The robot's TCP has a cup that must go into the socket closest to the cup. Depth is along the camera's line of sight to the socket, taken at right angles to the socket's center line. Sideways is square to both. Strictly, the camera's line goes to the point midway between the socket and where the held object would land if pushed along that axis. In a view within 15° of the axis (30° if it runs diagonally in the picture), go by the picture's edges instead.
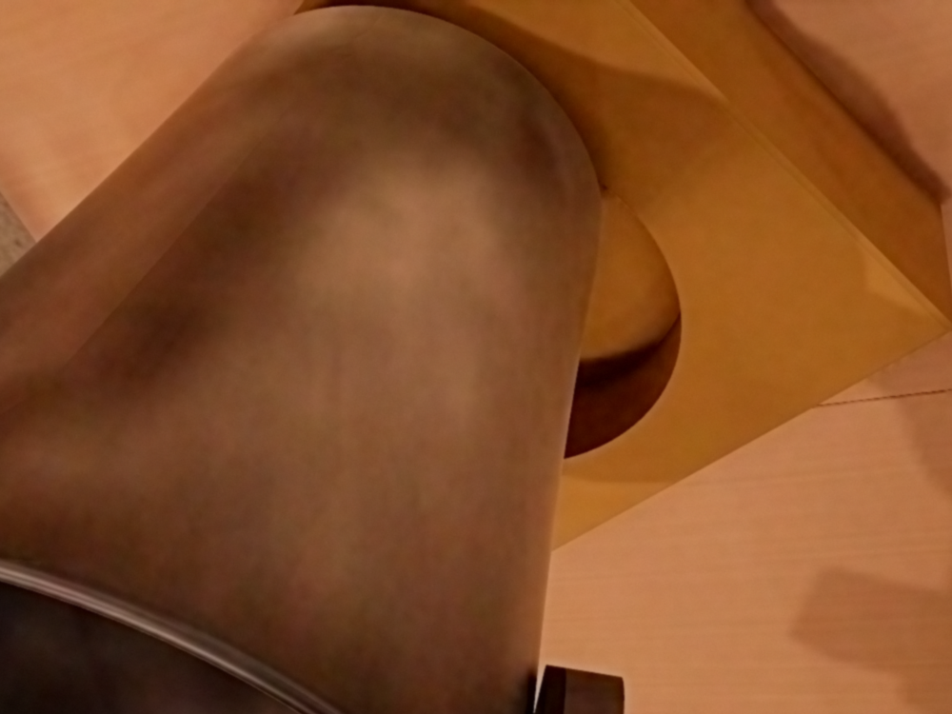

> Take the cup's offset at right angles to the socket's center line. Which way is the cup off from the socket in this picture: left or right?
left
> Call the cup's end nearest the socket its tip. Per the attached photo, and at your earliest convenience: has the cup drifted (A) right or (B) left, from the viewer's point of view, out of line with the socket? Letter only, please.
B
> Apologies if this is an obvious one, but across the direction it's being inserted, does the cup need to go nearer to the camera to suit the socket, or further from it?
further
